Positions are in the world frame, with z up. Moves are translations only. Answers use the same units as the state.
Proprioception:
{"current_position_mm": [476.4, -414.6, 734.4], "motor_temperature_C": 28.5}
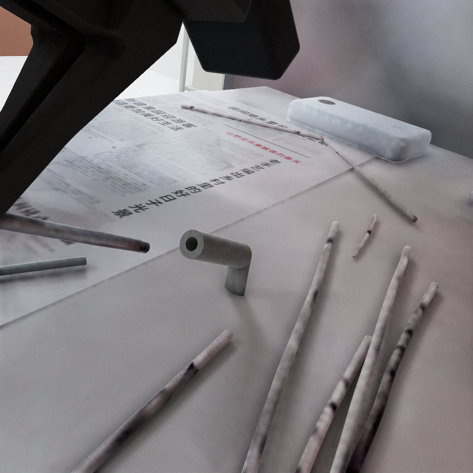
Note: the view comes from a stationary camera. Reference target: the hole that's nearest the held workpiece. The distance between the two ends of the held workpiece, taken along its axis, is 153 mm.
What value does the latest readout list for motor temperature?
28.5 C
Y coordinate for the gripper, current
-414.6 mm
